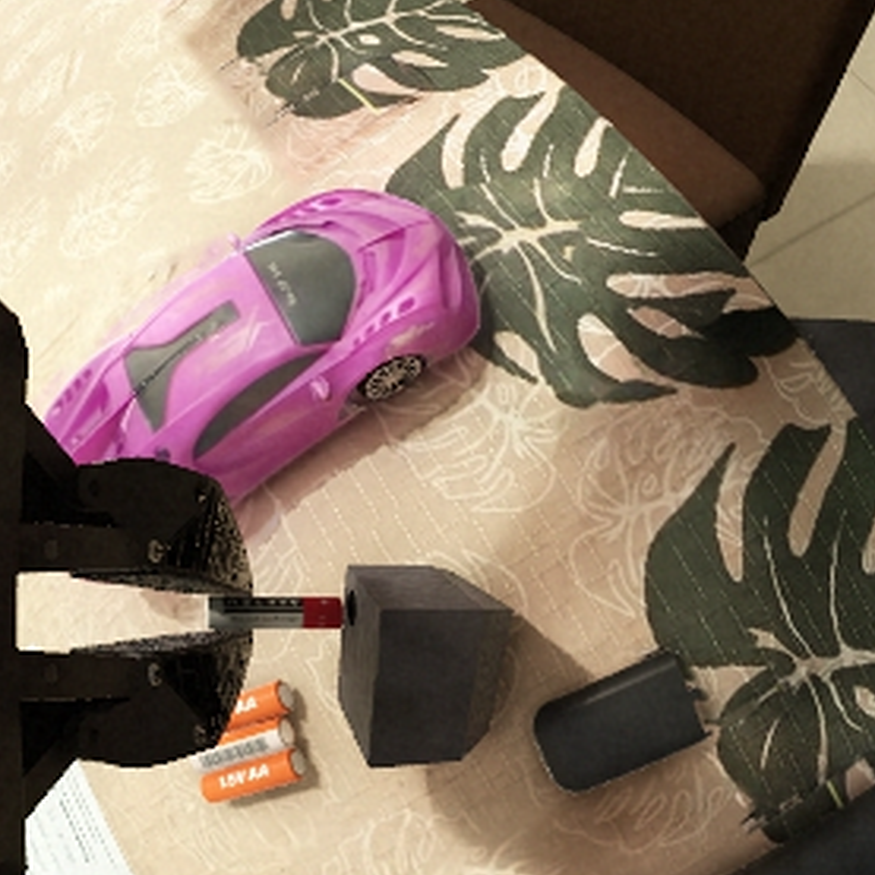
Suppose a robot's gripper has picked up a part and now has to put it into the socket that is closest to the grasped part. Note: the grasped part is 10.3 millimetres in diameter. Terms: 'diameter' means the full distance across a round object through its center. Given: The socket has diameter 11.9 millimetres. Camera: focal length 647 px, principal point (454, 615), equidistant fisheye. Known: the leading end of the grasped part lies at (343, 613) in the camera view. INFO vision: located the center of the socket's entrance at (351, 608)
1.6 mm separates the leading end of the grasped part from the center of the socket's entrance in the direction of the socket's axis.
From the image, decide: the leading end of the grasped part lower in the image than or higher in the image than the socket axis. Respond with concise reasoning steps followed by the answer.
Leading end at (343, 613), socket at (351, 608)
Gap along the axis ≈ 1.6 mm
Pushed straight in, it lands at (348, 613)
Its miss has a component of 5.0 px down in the image
Scale that way ≈ 3.11 px/mm
Offset = 5.0 / 3.11 = 1.6 mm
=> Lower

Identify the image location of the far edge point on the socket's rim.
(347, 608)

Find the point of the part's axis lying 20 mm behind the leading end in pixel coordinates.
(282, 613)

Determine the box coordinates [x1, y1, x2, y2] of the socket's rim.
[347, 589, 356, 626]

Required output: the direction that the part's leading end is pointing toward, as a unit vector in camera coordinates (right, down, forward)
[0.92, 0.00, 0.40]
